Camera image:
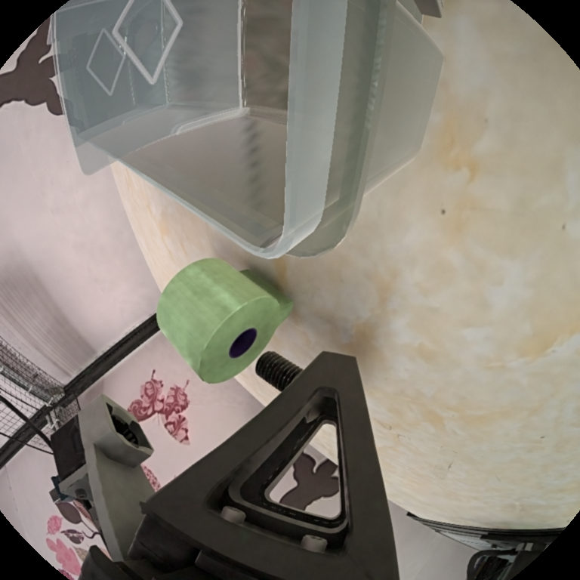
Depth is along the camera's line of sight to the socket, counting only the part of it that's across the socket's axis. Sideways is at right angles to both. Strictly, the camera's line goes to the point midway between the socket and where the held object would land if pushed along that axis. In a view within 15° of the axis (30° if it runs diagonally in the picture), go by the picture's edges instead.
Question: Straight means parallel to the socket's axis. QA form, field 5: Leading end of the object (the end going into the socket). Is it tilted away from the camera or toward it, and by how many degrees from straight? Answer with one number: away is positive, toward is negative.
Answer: 13°
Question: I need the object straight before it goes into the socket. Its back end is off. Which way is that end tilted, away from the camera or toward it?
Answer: Toward the camera.
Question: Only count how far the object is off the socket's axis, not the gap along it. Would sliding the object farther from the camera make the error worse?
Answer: Yes
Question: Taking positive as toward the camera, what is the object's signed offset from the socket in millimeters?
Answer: -5 mm
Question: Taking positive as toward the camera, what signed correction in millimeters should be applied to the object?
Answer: +5 mm
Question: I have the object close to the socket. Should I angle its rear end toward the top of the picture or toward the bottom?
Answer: Bottom
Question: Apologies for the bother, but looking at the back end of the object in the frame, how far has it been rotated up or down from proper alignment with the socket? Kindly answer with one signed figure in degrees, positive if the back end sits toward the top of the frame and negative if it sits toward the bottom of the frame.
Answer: +6°
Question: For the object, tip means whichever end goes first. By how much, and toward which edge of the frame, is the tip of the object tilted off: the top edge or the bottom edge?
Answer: 6° toward the bottom edge
